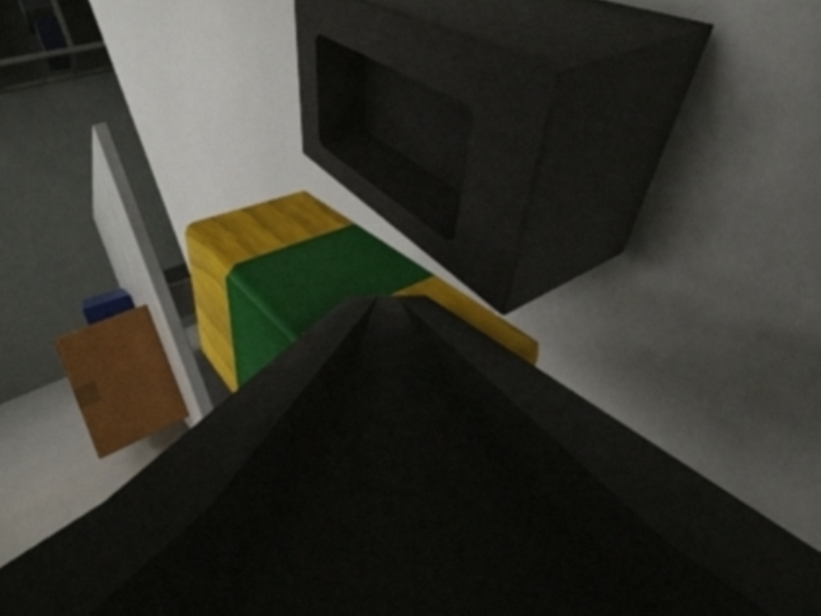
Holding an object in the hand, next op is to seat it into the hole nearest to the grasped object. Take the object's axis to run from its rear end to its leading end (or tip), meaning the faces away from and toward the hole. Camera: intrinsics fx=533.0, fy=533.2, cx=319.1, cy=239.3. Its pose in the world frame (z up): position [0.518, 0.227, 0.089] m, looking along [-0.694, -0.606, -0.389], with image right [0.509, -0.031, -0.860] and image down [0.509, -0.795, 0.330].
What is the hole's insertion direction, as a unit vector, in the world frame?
[0.00, 0.00, -1.00]

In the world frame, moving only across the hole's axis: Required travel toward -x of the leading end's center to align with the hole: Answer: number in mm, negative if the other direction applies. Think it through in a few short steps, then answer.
Move toward the bottom of the picture ≈ -30.0 mm, along [0.65, -0.76, 0.00]
Move away from the viewer ≈ 18.9 mm, along [-0.76, -0.65, 0.00]
x: -30.0 × 0.65 + 18.9 × -0.76 = -33.9 mm
=> 33.9

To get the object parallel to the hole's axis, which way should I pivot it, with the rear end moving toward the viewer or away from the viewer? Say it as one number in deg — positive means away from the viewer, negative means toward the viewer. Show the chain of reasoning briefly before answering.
If it were straight, the object would be seen about 63° from end-on
It's seen about 57° from end-on
Its rear end leans 63 - 57 = 6° toward the viewer, so its leading end points away from the viewer
=> 6

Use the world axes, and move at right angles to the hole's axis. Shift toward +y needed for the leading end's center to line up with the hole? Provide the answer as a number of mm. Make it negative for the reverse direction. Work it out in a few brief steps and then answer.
Move toward the bottom of the picture ≈ -30.0 mm, along [0.65, -0.76, 0.00]
Move away from the viewer ≈ 18.9 mm, along [-0.76, -0.65, 0.00]
y: -30.0 × -0.76 + 18.9 × -0.65 = 10.5 mm
=> 10.5

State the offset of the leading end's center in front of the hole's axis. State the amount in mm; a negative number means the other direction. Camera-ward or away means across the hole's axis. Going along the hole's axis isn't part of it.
18.9

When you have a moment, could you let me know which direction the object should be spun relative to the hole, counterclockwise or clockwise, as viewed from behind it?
Clockwise

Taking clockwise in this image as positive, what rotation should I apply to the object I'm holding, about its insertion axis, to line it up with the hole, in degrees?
+5°
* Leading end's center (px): (394, 317)
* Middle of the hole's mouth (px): (378, 130)
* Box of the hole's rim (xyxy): [315, 32, 474, 245]
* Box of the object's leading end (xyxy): [307, 185, 550, 491]
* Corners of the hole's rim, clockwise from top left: (315, 32), (474, 107), (453, 245), (319, 143)
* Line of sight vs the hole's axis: 57 degrees
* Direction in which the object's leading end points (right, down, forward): [0.83, -0.28, 0.48]
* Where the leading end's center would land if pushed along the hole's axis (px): (499, 267)
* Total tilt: 6 degrees
